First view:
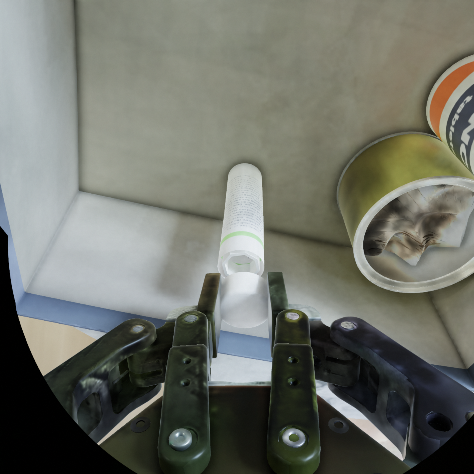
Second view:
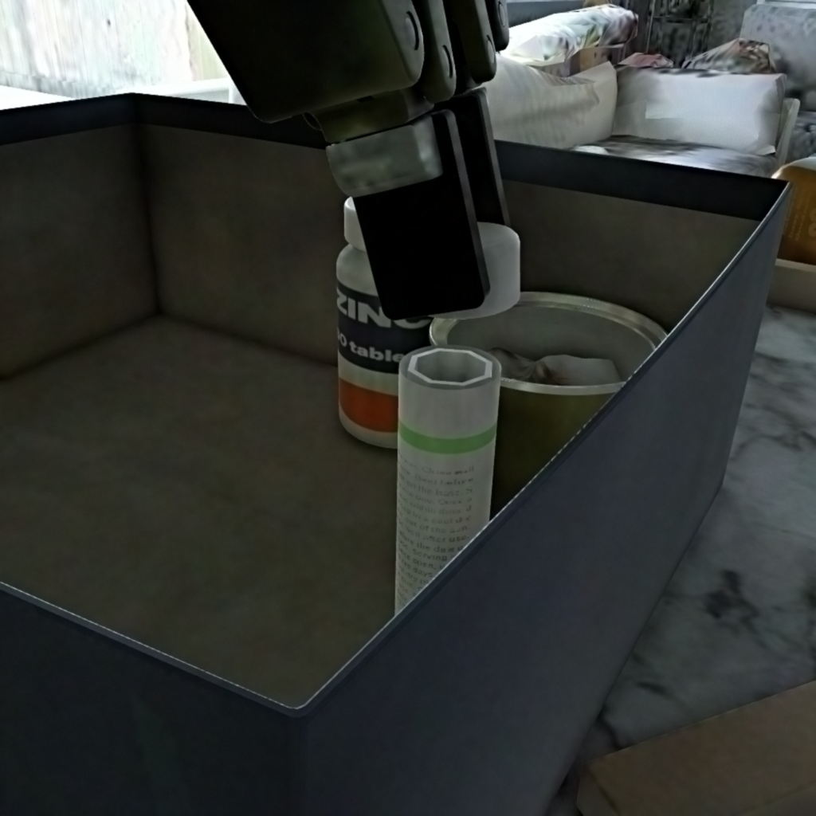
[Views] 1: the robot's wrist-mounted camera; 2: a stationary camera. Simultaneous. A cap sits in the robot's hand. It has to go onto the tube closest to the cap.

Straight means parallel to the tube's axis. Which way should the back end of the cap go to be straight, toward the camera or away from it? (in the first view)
Away from the camera, by 5°.

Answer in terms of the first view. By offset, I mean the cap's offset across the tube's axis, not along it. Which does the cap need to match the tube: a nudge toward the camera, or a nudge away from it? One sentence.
It needs a nudge toward the camera.

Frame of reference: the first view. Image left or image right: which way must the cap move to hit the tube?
Image left

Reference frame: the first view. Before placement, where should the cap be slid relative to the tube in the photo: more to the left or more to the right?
It should be slid more to the left.
